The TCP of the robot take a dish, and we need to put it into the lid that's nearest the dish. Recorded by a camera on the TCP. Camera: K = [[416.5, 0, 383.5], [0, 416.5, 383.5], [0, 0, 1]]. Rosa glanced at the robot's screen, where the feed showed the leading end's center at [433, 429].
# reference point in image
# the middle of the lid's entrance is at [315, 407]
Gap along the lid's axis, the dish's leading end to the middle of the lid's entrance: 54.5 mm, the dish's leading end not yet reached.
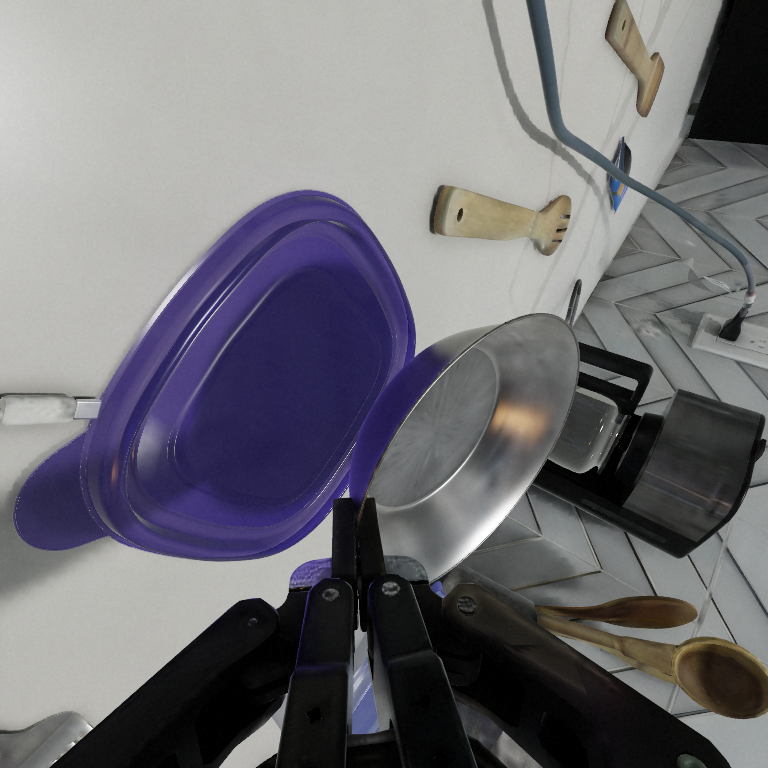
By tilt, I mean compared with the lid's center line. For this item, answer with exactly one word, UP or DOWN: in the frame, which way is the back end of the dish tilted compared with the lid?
DOWN
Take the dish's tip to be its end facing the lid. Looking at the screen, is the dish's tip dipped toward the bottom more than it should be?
No
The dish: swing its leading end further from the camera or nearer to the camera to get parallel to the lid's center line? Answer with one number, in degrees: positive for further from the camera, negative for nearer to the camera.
-10
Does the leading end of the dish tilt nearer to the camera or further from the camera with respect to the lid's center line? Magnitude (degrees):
further, 10 deg
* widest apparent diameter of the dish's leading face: 213 px
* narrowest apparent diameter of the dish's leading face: 111 px
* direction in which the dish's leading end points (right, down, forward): [-0.63, -0.45, 0.63]
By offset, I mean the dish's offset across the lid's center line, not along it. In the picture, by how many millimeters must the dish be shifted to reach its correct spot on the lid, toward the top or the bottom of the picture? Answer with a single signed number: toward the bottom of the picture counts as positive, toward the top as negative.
+18 mm
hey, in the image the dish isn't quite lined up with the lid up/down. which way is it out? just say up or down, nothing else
up
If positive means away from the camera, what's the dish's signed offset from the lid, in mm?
+13 mm
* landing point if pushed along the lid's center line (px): [344, 383]
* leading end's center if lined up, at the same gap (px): [406, 459]
